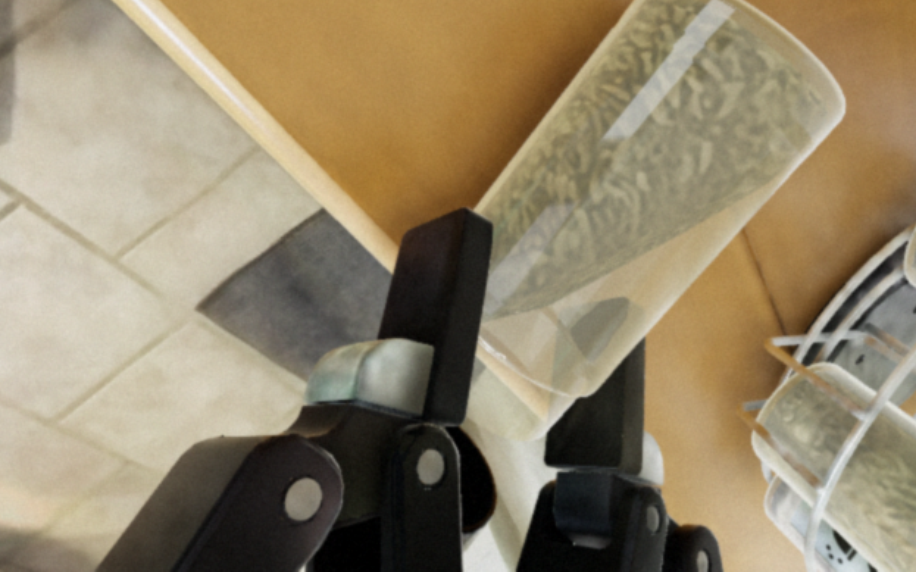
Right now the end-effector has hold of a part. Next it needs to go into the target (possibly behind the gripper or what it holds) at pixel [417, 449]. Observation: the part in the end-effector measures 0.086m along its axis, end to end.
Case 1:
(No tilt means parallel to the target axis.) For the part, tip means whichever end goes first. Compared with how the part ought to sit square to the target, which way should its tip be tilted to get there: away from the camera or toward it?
Toward it

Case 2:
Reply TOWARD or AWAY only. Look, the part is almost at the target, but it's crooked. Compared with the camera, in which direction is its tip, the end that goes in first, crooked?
AWAY

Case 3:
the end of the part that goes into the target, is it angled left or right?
left

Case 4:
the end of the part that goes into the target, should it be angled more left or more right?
right

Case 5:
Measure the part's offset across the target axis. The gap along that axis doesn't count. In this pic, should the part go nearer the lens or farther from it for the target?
Farther

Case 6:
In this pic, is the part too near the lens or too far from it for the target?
Too near
